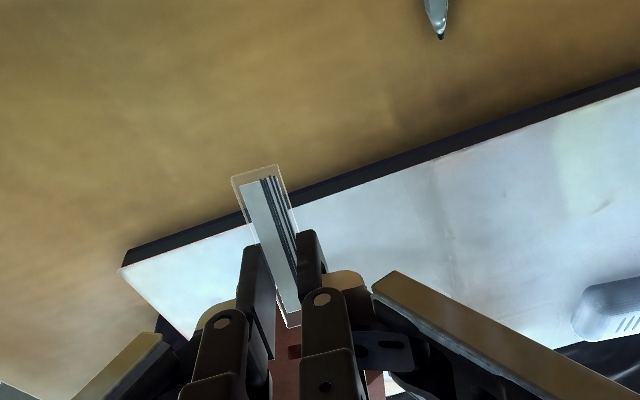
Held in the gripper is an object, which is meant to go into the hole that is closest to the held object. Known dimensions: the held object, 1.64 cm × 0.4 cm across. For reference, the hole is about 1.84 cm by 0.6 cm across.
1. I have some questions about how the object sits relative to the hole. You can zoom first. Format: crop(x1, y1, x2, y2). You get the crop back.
crop(190, 170, 420, 400)
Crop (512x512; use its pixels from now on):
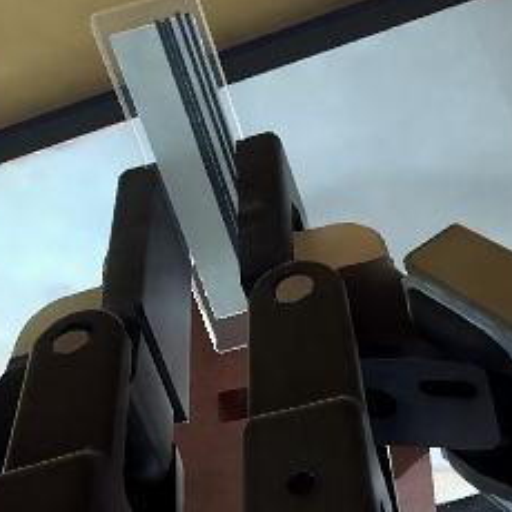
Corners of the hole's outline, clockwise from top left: [216, 392], [316, 372], [321, 402], [219, 423]
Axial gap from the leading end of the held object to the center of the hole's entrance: 7 mm
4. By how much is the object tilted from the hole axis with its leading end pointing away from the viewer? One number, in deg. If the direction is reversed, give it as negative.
-16
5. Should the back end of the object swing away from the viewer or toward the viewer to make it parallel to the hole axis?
Toward
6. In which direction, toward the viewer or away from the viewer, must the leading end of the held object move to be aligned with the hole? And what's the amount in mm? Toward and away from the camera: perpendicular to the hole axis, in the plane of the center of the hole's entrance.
Toward, 8 mm
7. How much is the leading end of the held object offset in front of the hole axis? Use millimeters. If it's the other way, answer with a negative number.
-8
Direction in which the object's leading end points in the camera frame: [0.25, 0.87, 0.43]
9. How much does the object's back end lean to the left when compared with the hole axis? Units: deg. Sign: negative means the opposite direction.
2
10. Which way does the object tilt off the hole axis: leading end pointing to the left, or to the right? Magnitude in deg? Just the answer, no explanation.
Right, 2°
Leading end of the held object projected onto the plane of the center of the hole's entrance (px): [266, 356]
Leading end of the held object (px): [260, 336]
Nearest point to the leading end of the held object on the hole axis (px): [261, 378]
